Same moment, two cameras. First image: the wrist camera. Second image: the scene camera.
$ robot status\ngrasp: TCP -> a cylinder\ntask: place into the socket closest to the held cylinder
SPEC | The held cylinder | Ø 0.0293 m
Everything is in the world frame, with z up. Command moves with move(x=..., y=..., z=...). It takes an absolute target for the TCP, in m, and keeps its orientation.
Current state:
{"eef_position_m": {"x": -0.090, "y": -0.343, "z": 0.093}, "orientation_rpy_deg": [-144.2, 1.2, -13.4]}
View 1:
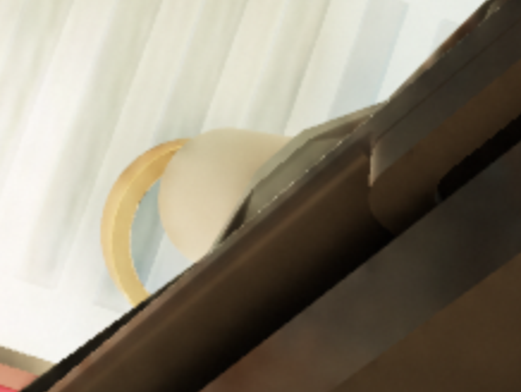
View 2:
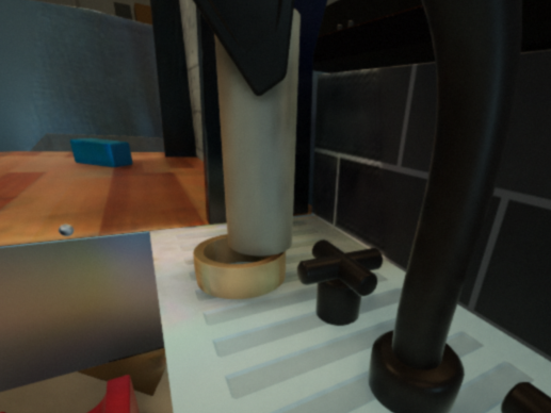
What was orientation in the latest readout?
[-144.2, 1.2, -13.4]
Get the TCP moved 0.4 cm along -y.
move(x=-0.090, y=-0.347, z=0.093)
